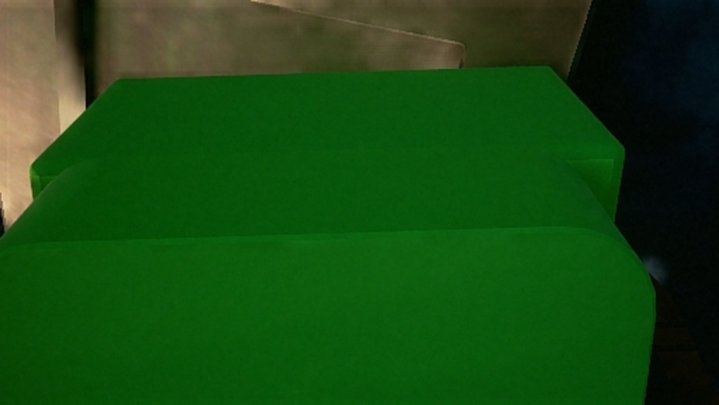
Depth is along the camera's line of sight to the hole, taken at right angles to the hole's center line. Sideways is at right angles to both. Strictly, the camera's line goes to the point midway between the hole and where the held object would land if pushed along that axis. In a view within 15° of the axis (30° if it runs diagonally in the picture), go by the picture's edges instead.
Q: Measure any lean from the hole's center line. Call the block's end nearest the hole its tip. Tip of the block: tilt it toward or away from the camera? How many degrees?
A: Toward, 16°
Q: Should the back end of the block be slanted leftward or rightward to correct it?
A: It should be slanted leftward.
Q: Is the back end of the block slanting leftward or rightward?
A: It slants rightward.
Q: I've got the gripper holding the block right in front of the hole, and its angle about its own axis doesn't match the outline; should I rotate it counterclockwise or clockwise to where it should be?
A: Rotate it 10° clockwise.
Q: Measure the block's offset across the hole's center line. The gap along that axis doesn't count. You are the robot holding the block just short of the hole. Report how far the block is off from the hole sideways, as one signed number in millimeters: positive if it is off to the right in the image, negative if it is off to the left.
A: +20.3 mm
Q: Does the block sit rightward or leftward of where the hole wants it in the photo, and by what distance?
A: Rightward, 20.3 mm
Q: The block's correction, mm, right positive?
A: -20.3 mm
